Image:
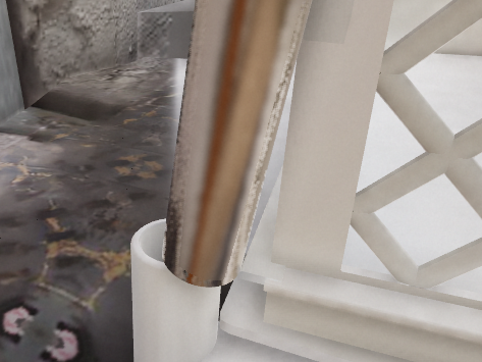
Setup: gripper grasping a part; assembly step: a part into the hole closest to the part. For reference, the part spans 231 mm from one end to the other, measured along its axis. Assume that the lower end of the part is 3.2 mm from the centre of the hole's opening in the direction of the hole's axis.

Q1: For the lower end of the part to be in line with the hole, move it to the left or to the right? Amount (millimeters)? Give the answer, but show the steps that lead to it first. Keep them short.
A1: Leading end at (201, 256), hole at (177, 240)
Gap along the axis ≈ 3.2 mm
Pushed straight in, it lands at (200, 270)
Its miss has a component of 24.7 px to the right
Scale that way ≈ 4.8 px/mm
Offset = 24.7 / 4.8 = 5.1 mm
Final answer: left, 5.1 mm
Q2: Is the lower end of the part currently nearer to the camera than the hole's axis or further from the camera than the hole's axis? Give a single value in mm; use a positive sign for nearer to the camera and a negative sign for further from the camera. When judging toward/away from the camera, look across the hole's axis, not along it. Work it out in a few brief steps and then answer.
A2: Leading end at (201, 256), hole at (177, 240)
Gap along the axis ≈ 3.2 mm
Pushed straight in, it lands at (200, 270)
Its miss has a component of 27.9 px nearer to the camera
Scale that way ≈ 2.81 px/mm
Offset = 27.9 / 2.81 = 9.9 mm
Final answer: 9.9
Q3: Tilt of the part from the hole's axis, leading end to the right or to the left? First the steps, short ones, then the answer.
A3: Leading end at (201, 256)
30 mm back along its center line: (228, 120)
If it were straight, that would be at (208, 109)
The difference has a component of 18.8 px to the right
At about 6.14 px/mm, that's 18.8 / 6.14 = 3.1 mm
Its tail end leans asin(3.1 / 30) = 6° that way, so its leading end points to the left
Final answer: left
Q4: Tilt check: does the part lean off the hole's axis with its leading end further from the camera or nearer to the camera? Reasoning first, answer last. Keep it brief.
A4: If it were straight, the part would be seen about 55° from end-on
It's seen about 47° from end-on
Its tail end leans 55 - 47 = 8° nearer to the camera, so its leading end points further from the camera
Final answer: further
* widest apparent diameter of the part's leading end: 81 px
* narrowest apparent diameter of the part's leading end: 55 px
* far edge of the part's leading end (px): (202, 230)
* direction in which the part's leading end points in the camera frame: [-0.07, 0.84, 0.54]
